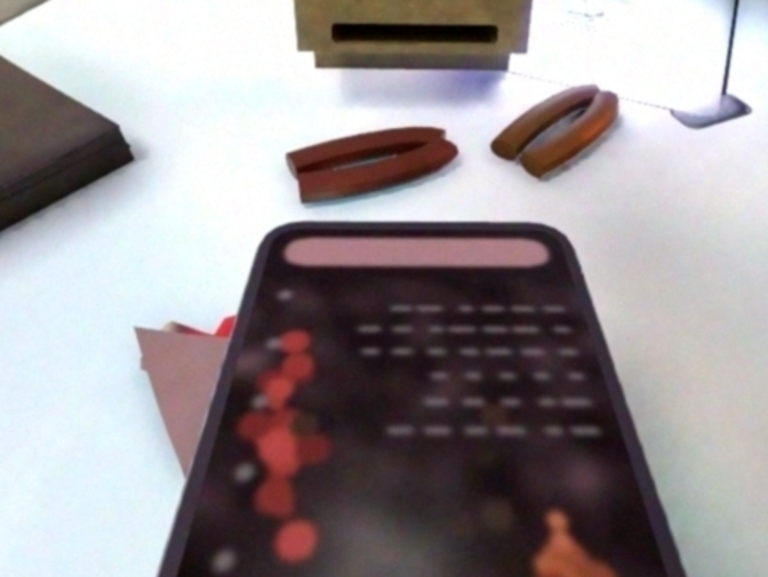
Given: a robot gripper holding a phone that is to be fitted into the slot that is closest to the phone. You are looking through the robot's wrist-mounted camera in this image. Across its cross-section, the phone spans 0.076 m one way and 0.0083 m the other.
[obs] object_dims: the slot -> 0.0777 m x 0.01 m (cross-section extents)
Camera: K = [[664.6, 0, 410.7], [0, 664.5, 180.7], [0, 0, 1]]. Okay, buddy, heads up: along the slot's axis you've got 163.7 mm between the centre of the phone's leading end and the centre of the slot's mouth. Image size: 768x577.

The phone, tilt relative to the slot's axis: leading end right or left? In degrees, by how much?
0 degrees

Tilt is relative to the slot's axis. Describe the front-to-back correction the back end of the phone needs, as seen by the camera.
Leaning toward the camera

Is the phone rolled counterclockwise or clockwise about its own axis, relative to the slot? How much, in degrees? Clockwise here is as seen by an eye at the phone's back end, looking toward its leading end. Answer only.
0 degrees

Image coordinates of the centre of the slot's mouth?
(414, 34)

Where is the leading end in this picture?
(415, 231)

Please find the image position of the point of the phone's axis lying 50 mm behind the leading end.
(418, 388)

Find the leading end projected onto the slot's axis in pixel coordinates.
(416, 232)

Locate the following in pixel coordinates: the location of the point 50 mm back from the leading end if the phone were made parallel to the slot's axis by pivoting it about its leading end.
(416, 380)

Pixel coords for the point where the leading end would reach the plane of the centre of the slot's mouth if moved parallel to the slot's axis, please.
(414, 34)
